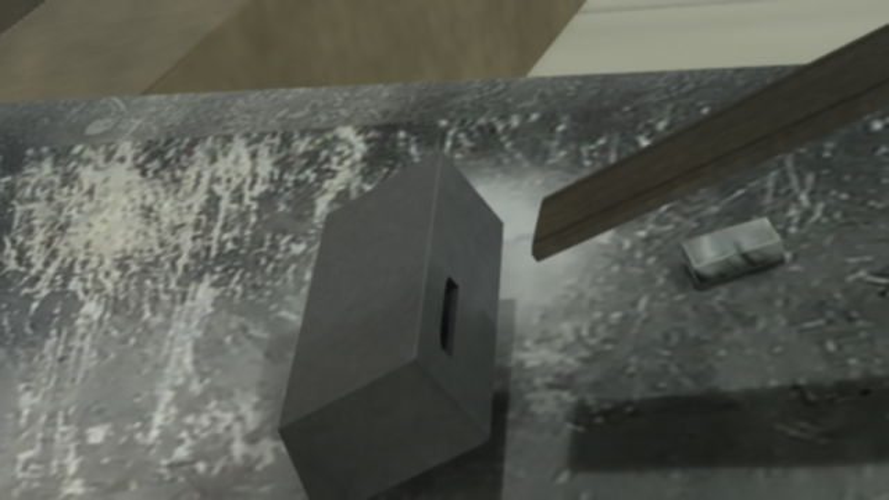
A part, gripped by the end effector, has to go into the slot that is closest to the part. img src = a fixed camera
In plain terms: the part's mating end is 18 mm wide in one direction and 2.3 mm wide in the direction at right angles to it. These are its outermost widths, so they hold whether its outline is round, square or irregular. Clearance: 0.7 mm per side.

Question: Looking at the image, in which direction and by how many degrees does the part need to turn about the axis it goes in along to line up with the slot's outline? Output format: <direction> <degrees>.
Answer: counterclockwise 6
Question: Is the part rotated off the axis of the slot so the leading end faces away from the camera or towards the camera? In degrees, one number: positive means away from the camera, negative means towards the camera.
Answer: 2
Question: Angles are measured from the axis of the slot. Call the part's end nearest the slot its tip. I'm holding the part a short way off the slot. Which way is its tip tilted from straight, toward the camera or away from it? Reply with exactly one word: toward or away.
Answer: away
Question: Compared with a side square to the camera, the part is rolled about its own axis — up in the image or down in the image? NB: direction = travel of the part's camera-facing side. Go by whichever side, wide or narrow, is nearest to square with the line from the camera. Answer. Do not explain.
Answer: down
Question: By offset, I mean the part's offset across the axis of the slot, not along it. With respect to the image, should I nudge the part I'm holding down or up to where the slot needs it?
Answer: down
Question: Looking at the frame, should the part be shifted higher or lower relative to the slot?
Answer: Lower
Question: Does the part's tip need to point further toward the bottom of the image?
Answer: Yes
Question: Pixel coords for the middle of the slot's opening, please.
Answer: (449, 315)
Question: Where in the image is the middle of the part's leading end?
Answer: (539, 228)
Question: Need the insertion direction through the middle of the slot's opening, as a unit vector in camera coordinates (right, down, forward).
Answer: [-0.81, 0.44, 0.40]
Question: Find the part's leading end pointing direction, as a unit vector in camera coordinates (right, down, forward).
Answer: [-0.81, 0.40, 0.44]
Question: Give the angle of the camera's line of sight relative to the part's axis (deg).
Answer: 68
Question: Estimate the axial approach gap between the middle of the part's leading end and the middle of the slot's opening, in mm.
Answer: 21.6
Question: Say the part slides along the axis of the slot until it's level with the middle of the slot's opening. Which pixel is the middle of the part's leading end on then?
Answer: (434, 284)
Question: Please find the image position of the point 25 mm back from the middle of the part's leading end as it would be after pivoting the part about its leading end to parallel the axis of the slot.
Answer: (671, 158)
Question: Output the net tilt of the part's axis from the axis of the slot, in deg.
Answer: 3
